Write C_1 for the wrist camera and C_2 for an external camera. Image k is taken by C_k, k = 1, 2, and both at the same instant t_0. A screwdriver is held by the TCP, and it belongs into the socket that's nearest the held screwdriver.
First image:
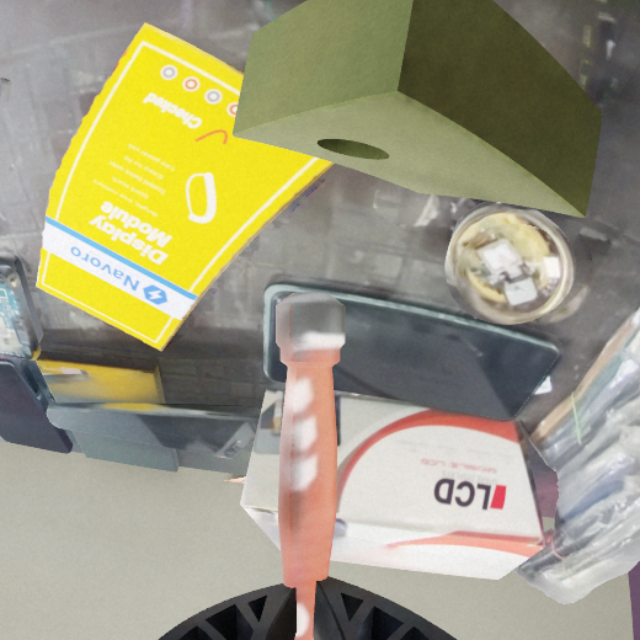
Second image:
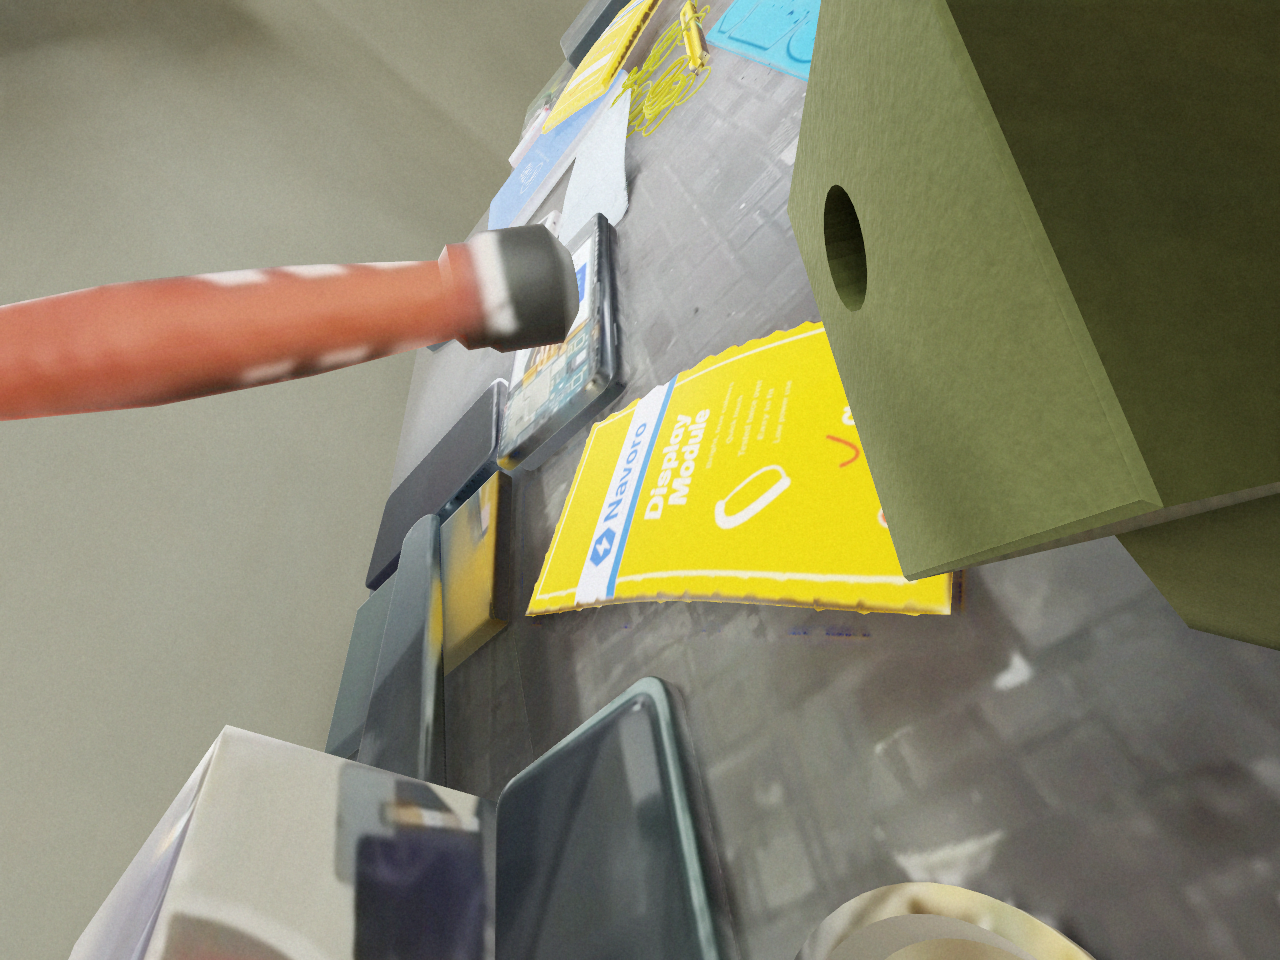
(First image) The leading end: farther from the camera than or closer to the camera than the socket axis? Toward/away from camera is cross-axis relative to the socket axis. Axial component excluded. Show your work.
The first image: leading end at (311, 293), socket at (353, 149)
The second image: leading end at (572, 282), socket at (843, 250)
Let g be the gap along the axis, d the offset away from the first image's camera, and s the offset to the right in the first image
s ≈ -3.2 mm
In the first image it looks 32.8 mm out along the axis: 0.97 g + 0.23 d = 32.8
In the second image it looks -4.7 mm across the axis (down is positive): 0.9 d + 0.44 s = -4.7
Solving: g = 34.7 mm, d = -3.7 mm
Answer: Closer
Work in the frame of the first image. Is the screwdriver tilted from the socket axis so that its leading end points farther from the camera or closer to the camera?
Farther
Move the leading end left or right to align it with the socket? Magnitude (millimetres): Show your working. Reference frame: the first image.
Leading end at (311, 293), socket at (353, 149)
Gap along the axis ≈ 34.7 mm
Pushed straight in, it lands at (339, 142)
Its miss has a component of 15.2 px left
Scale that way ≈ 4.73 px/mm
Offset = 15.2 / 4.73 = 3.2 mm
Answer: Right, 3.2 mm
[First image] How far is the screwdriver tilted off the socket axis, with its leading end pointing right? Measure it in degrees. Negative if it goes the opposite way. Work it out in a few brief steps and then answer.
Leading end at (311, 293)
50 mm back along its center line: (306, 509)
If it were straight, that would be at (275, 489)
The difference has a component of 33.5 px right
At about 4.02 px/mm, that's 33.5 / 4.02 = 8.3 mm
Its back end leans asin(8.3 / 50) = 10° that way, so its leading end points left
Answer: -10
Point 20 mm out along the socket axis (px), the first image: (337, 232)
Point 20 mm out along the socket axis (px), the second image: (690, 289)
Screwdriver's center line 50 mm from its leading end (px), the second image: (150, 342)
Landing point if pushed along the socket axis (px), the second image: (834, 213)
